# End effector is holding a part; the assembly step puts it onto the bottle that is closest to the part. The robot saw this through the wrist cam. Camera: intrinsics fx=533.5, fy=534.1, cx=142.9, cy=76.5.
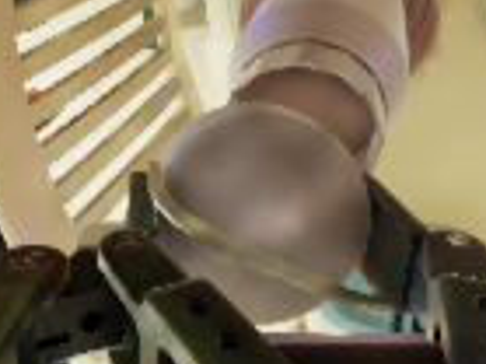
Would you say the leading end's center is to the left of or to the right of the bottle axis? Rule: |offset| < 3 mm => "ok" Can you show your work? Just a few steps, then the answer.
Leading end at [247, 200], bottle at [298, 133]
Gap along the axis ≈ 34.2 mm
Pushed straight on, it lands at [268, 141]
Its miss has a component of 26.3 px to the left
Scale that way ≈ 3.02 px/mm
Offset = 26.3 / 3.02 = 8.7 mm
So: Left
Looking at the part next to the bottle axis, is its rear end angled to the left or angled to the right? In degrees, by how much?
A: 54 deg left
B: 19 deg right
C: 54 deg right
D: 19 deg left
B
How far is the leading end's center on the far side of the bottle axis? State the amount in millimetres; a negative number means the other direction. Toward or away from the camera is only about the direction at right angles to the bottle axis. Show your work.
Leading end at [247, 200], bottle at [298, 133]
Gap along the axis ≈ 34.2 mm
Pushed straight on, it lands at [268, 141]
Its miss has a component of 17.4 px further from the camera
Scale that way ≈ 2.48 px/mm
Offset = 17.4 / 2.48 = 7.0 mm
So: +7.0
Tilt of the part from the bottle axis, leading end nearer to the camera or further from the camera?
Further
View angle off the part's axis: 24 deg
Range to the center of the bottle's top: 19.0 cm
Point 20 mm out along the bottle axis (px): [290, 165]
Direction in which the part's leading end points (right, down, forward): [-0.02, -0.14, 0.99]
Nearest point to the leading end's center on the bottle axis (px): [282, 192]
